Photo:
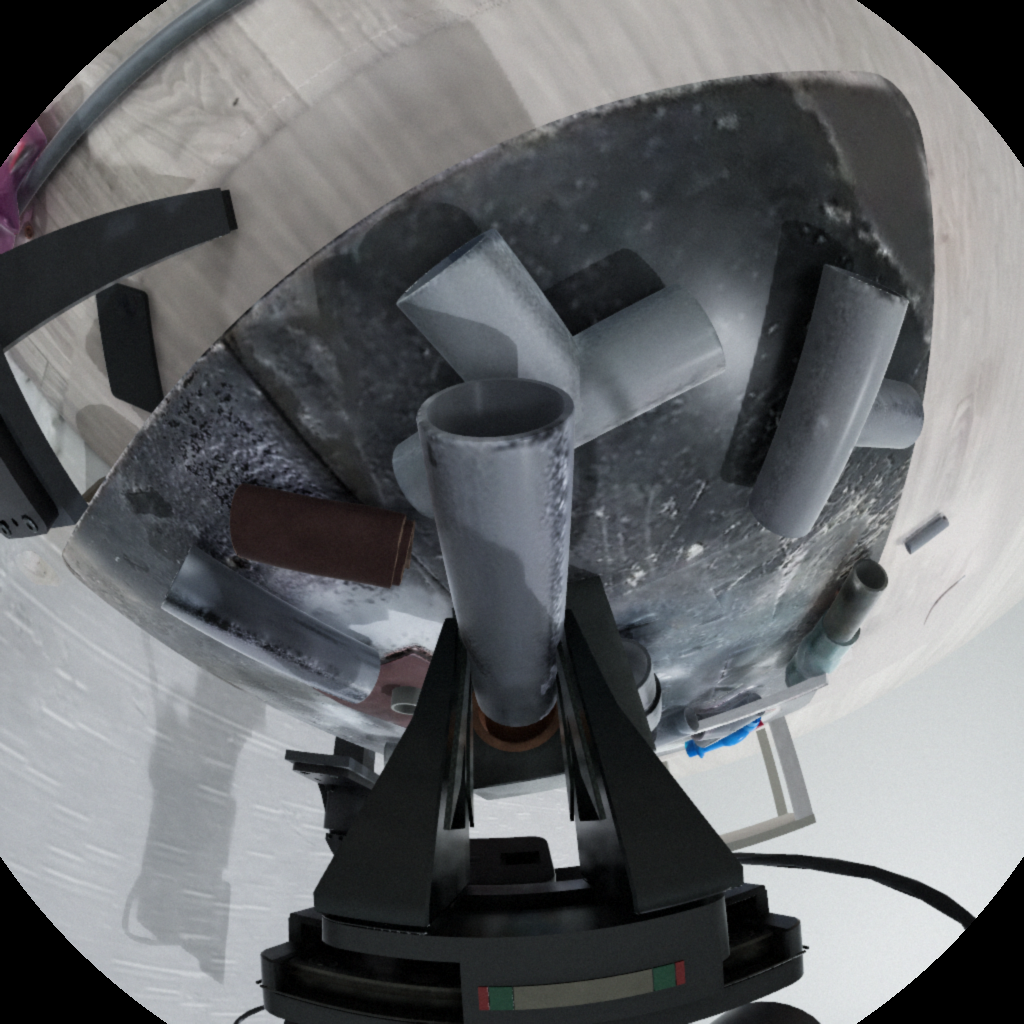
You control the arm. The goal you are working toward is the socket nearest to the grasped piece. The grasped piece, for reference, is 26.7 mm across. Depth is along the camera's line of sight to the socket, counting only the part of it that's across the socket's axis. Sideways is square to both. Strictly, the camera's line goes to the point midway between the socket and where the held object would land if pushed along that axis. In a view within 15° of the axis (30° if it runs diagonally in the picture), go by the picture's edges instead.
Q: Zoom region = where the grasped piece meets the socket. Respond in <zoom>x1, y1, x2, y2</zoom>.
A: <zoom>350, 440, 690, 780</zoom>
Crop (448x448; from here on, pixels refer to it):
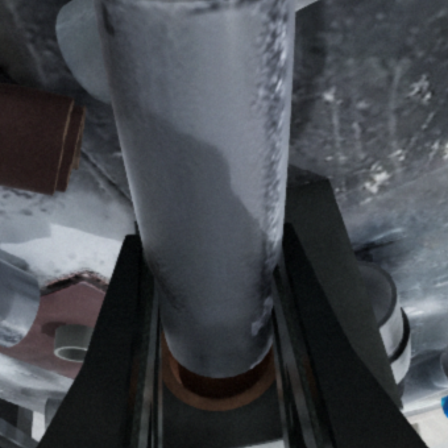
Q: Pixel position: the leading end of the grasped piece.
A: x=219, y=329
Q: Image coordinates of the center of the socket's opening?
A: x=219, y=349
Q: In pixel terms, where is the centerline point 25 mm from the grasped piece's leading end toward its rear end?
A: x=215, y=275
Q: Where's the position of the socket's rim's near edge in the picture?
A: x=241, y=393
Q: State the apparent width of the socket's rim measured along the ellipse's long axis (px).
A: 104 px
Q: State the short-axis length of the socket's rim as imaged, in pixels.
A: 93 px
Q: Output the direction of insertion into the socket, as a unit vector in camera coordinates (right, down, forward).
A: [0.18, 0.71, 0.69]
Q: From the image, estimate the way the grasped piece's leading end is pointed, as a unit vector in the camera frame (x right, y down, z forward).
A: [0.04, 0.78, 0.62]
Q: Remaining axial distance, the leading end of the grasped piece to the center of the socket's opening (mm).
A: 15.4 mm
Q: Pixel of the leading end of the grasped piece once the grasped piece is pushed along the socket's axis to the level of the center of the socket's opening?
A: x=229, y=350
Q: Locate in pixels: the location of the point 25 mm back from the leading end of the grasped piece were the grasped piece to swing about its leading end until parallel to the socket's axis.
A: x=199, y=286
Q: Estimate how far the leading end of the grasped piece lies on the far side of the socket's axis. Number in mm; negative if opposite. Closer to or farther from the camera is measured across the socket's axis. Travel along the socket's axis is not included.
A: -1.2
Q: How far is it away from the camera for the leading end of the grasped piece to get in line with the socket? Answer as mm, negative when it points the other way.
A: +1.2
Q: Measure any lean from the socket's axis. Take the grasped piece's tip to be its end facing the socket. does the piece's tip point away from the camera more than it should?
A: no
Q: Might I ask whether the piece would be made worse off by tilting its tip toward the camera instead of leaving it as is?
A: Yes
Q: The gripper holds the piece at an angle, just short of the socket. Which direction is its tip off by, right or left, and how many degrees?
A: Left, 9 degrees
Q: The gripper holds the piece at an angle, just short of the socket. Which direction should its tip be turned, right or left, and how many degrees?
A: Right, 9 degrees
